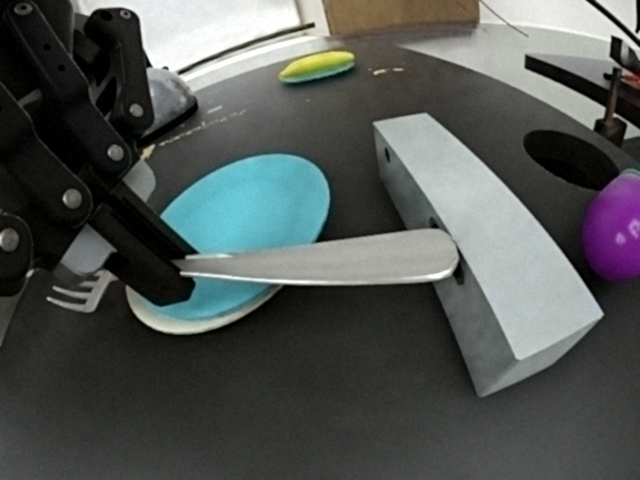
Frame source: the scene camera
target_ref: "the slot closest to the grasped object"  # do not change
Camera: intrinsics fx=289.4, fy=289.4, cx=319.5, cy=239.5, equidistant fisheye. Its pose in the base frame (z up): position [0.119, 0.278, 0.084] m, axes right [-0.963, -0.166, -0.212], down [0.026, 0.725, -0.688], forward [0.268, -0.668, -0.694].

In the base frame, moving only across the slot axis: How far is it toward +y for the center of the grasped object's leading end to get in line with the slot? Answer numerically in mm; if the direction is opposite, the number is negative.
-8.1

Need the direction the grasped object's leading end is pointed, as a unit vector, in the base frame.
[-1.00, -0.06, 0.05]

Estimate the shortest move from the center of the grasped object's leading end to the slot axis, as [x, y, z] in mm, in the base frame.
[2.5, -8.1, -9.6]

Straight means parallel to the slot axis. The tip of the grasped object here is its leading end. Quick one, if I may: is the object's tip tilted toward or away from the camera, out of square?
Toward

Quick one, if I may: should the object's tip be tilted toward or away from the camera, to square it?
Away

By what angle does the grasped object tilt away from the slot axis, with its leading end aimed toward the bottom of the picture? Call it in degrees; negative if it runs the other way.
+9

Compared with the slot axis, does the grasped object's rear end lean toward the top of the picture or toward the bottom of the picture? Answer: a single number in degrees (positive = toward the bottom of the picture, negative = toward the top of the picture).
-9

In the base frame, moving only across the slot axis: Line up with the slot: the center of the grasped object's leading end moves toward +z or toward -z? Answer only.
-z

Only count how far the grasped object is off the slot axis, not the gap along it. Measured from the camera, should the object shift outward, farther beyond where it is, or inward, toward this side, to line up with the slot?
Outward

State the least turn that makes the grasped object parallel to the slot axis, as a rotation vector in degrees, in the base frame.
[1, -3, 13]
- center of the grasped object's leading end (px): [456, 249]
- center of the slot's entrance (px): [445, 249]
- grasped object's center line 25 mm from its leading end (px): [352, 260]
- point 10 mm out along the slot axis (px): [412, 258]
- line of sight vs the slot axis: 70°
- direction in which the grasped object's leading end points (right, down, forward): [0.96, -0.11, -0.26]
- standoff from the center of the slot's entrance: 2.0 mm
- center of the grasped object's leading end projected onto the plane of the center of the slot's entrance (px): [463, 247]
